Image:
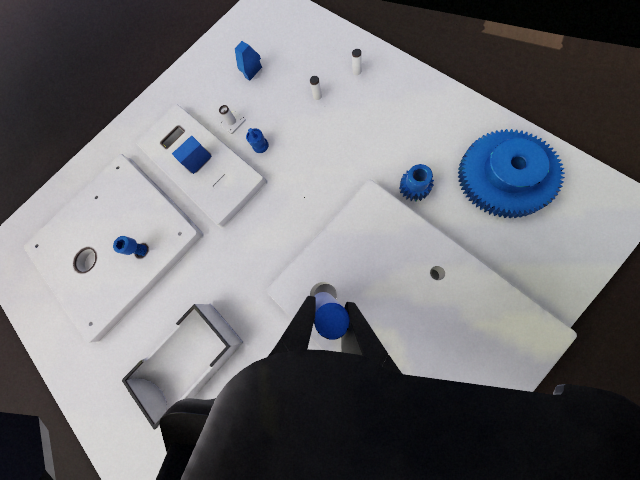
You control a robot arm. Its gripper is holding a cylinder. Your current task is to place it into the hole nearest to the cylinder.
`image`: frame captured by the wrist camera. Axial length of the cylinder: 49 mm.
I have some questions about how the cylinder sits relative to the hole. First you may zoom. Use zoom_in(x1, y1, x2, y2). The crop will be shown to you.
zoom_in(260, 260, 360, 360)
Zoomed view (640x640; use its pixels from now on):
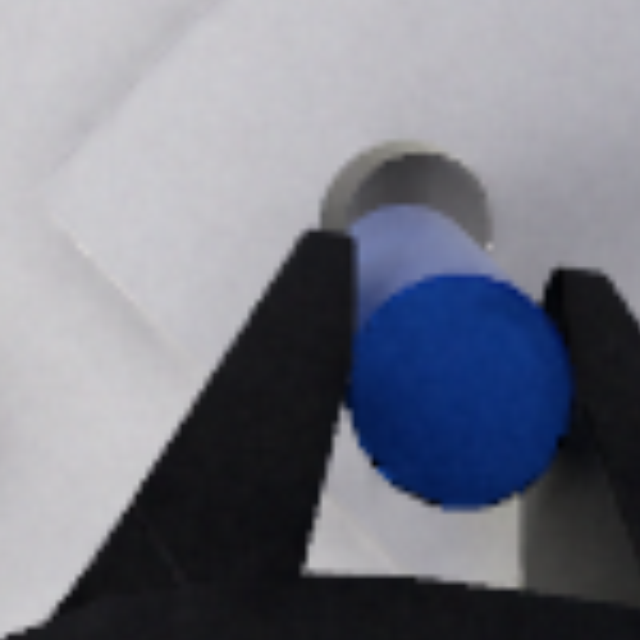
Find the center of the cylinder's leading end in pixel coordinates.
(405, 289)
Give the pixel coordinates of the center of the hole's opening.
(404, 225)
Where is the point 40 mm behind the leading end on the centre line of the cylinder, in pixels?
(449, 367)
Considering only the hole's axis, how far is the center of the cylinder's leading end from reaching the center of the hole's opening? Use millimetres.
Can't tell exactly when looking along the axis: about 0 to 13 mm. A side view would settle it.
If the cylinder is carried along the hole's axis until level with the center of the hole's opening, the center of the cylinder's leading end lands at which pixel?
(417, 291)
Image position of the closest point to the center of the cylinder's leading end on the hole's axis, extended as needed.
(392, 221)
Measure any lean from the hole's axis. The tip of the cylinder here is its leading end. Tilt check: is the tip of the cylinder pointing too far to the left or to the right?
left
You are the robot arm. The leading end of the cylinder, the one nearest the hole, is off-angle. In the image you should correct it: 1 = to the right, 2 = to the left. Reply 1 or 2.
1
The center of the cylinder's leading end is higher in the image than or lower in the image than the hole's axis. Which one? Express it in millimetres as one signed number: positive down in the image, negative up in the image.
6
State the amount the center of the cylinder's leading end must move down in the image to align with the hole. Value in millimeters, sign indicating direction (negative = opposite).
-6
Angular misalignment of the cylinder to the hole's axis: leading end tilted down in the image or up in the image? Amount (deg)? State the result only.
up, 9°
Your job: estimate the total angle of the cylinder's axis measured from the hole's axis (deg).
15°
